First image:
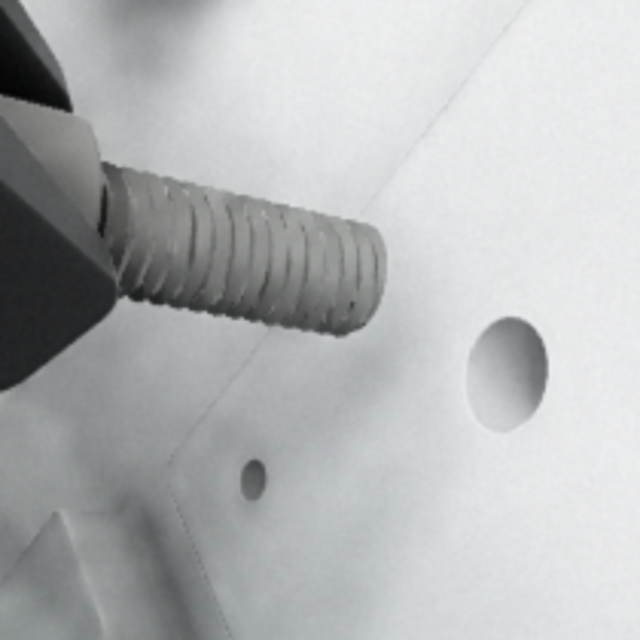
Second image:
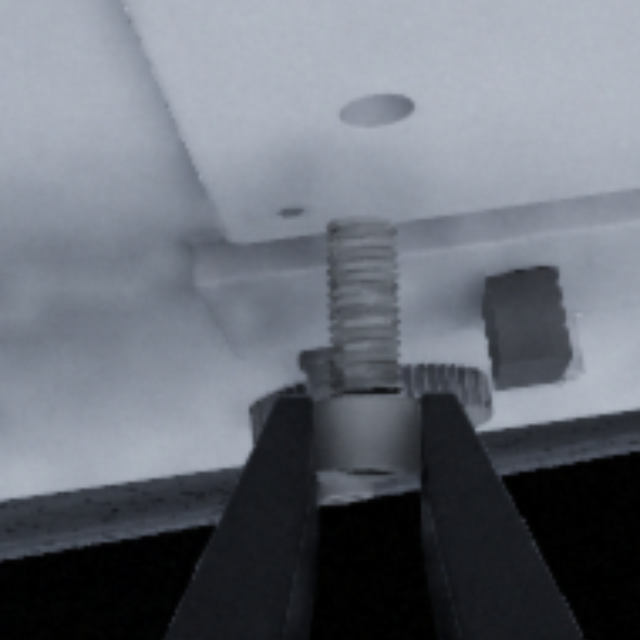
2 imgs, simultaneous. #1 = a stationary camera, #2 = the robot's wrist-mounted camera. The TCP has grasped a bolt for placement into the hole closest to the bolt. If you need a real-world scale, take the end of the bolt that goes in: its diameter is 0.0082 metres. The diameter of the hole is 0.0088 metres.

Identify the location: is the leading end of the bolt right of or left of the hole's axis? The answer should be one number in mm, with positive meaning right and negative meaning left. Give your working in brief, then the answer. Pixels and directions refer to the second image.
Leading end at (361, 225), hole at (376, 112)
Gap along the axis ≈ 14.9 mm
Pushed straight in, it lands at (344, 105)
Its miss has a component of 30.9 px left
Scale that way ≈ 8.51 px/mm
Offset = 30.9 / 8.51 = 3.6 mm
Answer: -3.6

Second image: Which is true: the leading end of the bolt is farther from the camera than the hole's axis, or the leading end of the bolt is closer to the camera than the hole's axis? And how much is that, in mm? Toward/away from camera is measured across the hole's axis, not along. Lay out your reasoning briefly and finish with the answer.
The second image: leading end at (361, 225), hole at (376, 112)
The first image: leading end at (355, 281), hole at (503, 374)
Let g be the gap along the axis, d the offset away from the second image's camera, and s the offset to the right in the second image
s ≈ -3.6 mm
In the second image it looks 12.2 mm out along the axis: 0.91 g + 0.42 d + 0.01 s = 12.2
In the first image it looks -4.8 mm across the axis (down is positive): 0.76 d + 0.65 s = -4.8
Solving: g = 14.9 mm, d = -3.2 mm
Answer: Closer, 3.2 mm

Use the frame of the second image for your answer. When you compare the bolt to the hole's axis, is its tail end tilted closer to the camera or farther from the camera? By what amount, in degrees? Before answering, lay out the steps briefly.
If it were straight, the bolt would be seen about 70° from end-on
It's seen about 76° from end-on
Its tail end leans 76 - 70 = 6° farther from the camera, so its leading end points closer to the camera
Answer: Farther, 6°

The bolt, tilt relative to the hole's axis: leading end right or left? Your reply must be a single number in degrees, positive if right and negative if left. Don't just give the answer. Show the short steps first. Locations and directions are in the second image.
Leading end at (361, 225)
20 mm back along its center line: (366, 399)
If it were straight, that would be at (386, 395)
The difference has a component of 20.5 px left
At about 9.0 px/mm, that's 20.5 / 9.0 = 2.3 mm
Its tail end leans asin(2.3 / 20) = 7° that way, so its leading end points right
Answer: 7
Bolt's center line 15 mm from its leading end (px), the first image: (145, 237)
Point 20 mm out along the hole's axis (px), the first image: (289, 339)
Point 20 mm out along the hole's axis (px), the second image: (400, 271)
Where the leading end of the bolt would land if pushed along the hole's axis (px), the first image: (507, 313)

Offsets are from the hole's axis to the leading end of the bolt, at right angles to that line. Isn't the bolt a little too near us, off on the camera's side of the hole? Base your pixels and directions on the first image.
No

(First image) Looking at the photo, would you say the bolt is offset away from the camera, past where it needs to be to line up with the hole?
Yes
